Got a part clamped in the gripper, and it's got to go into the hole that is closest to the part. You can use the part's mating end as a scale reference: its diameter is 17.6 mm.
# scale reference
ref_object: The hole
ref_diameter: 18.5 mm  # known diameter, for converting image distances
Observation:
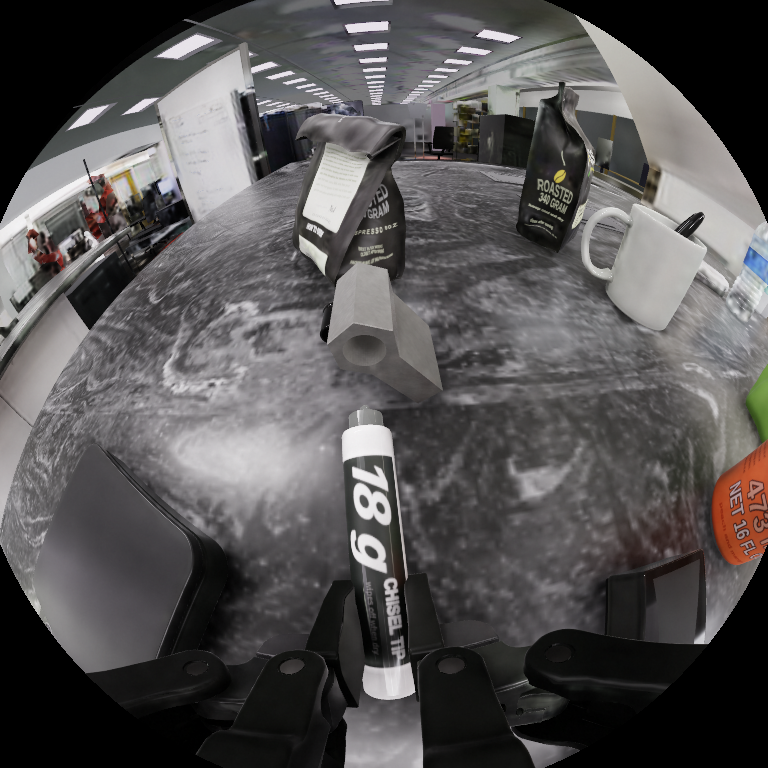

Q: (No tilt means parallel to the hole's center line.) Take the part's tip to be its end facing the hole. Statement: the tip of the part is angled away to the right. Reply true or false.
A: false
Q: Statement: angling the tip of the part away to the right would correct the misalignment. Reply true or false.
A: true
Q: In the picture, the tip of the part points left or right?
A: left
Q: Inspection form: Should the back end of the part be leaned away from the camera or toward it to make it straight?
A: The back end should be leaned 7.8° toward the camera.
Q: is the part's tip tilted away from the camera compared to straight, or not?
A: no
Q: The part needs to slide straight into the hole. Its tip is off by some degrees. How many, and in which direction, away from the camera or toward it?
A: 7.8 degrees, toward the camera.
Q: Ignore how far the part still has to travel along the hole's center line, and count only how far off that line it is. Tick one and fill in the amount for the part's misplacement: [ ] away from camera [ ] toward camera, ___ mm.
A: Away from camera, 2 mm
